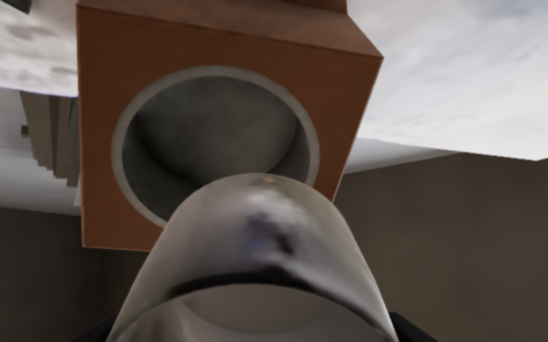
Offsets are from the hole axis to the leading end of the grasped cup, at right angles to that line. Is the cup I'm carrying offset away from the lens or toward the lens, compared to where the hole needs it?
It's offset away from the lens.
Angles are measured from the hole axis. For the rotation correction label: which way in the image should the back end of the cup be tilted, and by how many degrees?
Right, 5°
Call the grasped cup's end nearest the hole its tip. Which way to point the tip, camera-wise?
Toward the camera.
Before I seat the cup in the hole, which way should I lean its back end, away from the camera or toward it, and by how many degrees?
Away from the camera, by 11 degrees.
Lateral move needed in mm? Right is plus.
-11 mm
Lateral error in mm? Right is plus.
11 mm
